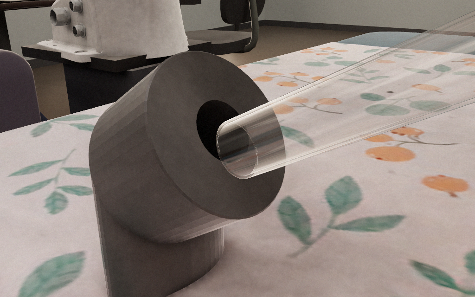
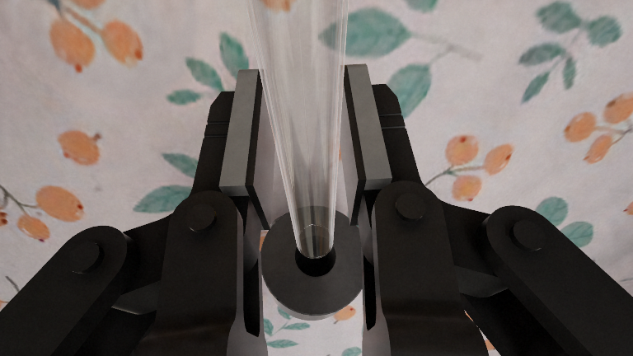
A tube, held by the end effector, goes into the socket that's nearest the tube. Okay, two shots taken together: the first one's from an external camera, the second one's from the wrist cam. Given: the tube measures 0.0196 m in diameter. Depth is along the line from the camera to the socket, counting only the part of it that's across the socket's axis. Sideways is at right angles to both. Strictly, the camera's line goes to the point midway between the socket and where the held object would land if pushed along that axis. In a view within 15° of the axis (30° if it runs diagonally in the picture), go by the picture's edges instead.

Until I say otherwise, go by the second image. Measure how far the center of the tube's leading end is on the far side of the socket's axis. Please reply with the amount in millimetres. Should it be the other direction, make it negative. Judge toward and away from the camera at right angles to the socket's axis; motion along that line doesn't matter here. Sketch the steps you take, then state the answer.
The second image: leading end at (314, 241), socket at (315, 255)
The first image: leading end at (237, 149), socket at (223, 131)
Let g be the gap along the axis, d the offset away from the second image's camera, and s the offset to the right in the second image
s ≈ -2.0 mm
In the second image it looks 7.2 mm out along the axis: 0.26 g + 0.97 d + 0.02 s = 7.2
In the first image it looks 0.8 mm out along the axis: 0.72 g - 0.24 d - 0.65 s = 0.8
Solving: g = 1.6 mm, d = 7.0 mm
Answer: +7.0
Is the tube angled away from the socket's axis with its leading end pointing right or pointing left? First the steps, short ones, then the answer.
Leading end at (314, 241)
50 mm back along its center line: (311, 194)
If it were straight, that would be at (322, 202)
The difference has a component of 13.1 px left
At about 2.55 px/mm, that's 13.1 / 2.55 = 5.1 mm
Its tail end leans asin(5.1 / 50) = 6° that way, so its leading end points right
Answer: Right
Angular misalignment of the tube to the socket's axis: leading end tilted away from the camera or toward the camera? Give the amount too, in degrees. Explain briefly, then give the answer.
Leading end at (314, 241)
50 mm back along its center line: (311, 194)
If it were straight, that would be at (322, 202)
The difference has a component of 6.2 px away from the camera
At about 2.31 px/mm, that's 6.2 / 2.31 = 2.7 mm
Its tail end leans asin(2.7 / 50) = 3° that way, so its leading end points toward the camera
Answer: Toward, 3°
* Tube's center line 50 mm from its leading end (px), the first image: (379, 94)
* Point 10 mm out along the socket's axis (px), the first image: (243, 119)
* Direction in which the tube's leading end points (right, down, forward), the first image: [-0.73, 0.29, 0.62]
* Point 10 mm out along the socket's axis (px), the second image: (316, 250)
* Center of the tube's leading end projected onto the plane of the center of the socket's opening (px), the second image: (314, 241)
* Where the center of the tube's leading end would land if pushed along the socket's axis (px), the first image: (234, 151)
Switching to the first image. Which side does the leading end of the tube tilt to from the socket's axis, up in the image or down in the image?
Up
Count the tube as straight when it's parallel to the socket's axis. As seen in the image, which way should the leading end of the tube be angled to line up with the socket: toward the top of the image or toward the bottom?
bottom
